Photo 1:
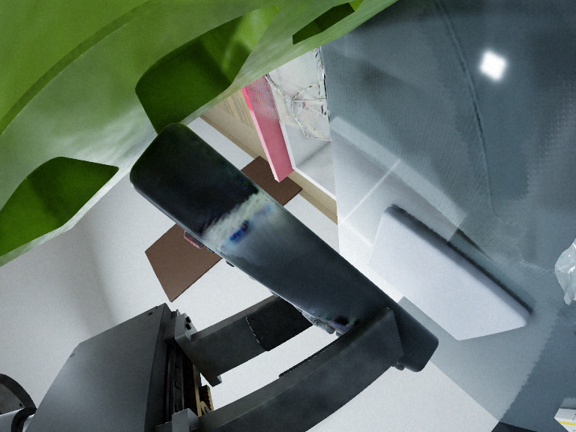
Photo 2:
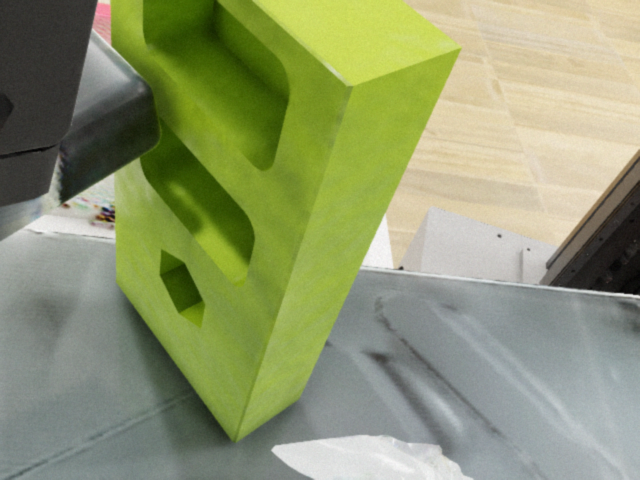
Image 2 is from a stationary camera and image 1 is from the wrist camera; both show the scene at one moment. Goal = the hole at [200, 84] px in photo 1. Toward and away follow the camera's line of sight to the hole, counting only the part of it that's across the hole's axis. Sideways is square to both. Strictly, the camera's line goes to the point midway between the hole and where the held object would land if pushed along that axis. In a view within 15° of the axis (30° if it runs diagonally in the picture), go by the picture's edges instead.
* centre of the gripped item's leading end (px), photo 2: (112, 63)
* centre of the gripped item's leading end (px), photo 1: (156, 157)
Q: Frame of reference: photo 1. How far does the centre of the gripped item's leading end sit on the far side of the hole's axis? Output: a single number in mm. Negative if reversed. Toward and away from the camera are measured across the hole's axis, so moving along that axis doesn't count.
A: +31.8
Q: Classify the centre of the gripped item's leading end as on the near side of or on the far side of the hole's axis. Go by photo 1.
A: far side
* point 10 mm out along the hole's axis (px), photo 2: (157, 210)
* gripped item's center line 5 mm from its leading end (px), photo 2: (94, 73)
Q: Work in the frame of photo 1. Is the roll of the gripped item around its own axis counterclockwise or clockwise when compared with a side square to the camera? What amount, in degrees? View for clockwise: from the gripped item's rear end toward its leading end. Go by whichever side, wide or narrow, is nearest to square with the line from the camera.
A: 2° clockwise
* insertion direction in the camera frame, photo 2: [0.74, -0.39, 0.55]
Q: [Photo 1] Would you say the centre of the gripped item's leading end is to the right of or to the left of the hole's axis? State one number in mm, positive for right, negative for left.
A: -20.9
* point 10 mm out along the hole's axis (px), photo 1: (225, 119)
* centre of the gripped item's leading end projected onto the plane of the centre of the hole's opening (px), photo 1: (150, 150)
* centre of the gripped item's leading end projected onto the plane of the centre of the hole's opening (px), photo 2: (123, 61)
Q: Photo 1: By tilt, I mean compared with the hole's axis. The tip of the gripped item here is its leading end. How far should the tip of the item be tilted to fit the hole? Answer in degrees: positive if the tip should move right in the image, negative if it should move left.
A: +13°
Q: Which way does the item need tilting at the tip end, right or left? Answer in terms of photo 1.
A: Right
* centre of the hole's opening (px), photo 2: (191, 196)
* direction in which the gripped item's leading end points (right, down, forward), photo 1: [-0.73, -0.60, -0.33]
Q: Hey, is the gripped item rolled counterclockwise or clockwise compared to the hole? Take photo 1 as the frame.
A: clockwise
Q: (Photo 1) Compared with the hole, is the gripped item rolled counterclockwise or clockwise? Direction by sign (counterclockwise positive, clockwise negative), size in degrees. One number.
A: -2
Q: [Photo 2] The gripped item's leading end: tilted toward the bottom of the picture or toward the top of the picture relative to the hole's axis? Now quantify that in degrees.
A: 12° up
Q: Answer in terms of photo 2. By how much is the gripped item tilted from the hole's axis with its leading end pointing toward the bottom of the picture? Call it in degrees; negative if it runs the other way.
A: -12
